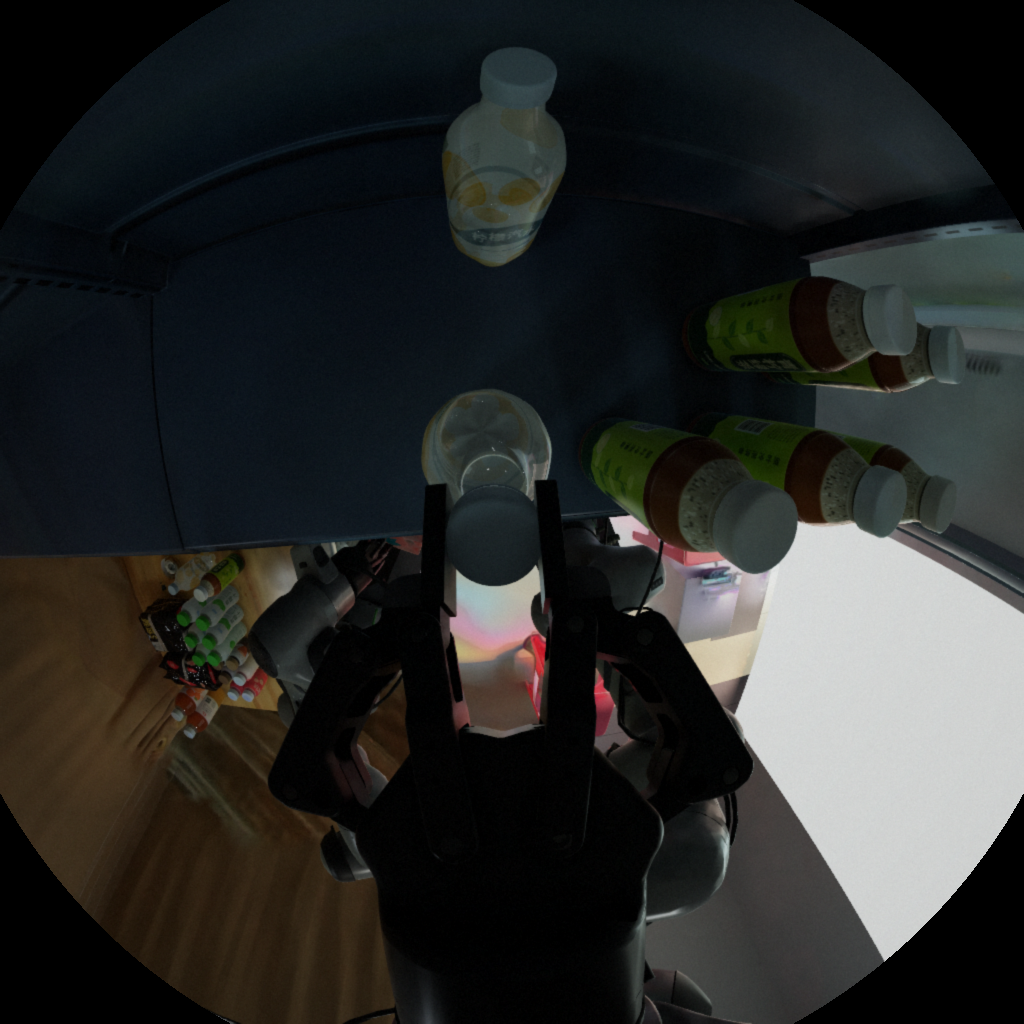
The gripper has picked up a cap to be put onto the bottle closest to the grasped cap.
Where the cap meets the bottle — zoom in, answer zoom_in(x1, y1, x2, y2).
zoom_in(360, 370, 600, 610)
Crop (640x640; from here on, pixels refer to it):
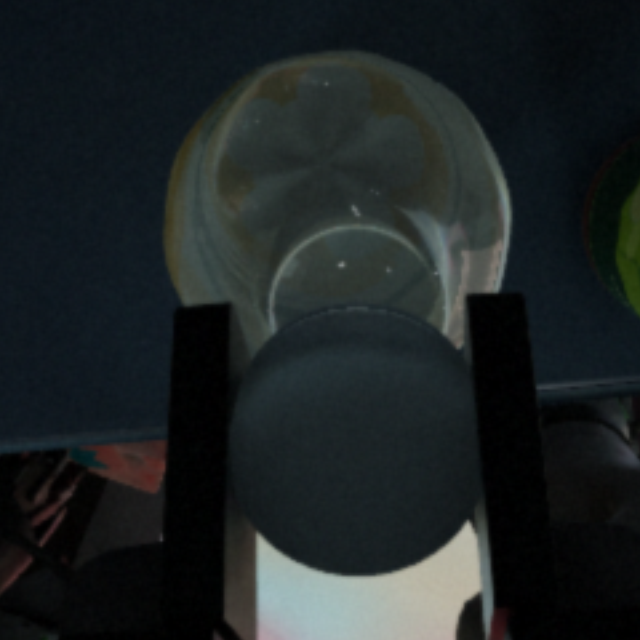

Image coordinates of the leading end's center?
x=358, y=419

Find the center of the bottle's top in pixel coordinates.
x=355, y=312

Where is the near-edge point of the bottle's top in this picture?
x=340, y=217

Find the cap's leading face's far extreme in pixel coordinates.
x=376, y=527

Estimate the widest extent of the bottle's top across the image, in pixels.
192 px

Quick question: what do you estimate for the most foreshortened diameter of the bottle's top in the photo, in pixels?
184 px

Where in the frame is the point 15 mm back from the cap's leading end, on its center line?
x=357, y=465

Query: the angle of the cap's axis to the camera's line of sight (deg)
20°

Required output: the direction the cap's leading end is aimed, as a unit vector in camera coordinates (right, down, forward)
[-0.03, -0.30, 0.95]

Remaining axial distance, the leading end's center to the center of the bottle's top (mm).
Unclear from nearly end-on: probably 4 to 19 mm. A look from the side would help.

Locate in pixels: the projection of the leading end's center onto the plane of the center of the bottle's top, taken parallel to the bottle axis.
x=355, y=393

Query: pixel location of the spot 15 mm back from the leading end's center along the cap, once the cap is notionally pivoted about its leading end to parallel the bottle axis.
x=365, y=465

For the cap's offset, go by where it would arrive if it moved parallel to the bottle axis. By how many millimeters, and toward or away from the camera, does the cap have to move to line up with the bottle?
10.9 mm toward the camera.

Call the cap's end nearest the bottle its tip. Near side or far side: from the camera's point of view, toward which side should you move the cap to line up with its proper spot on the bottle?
Near side

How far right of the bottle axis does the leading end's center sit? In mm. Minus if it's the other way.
-1.7

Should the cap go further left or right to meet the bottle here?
right
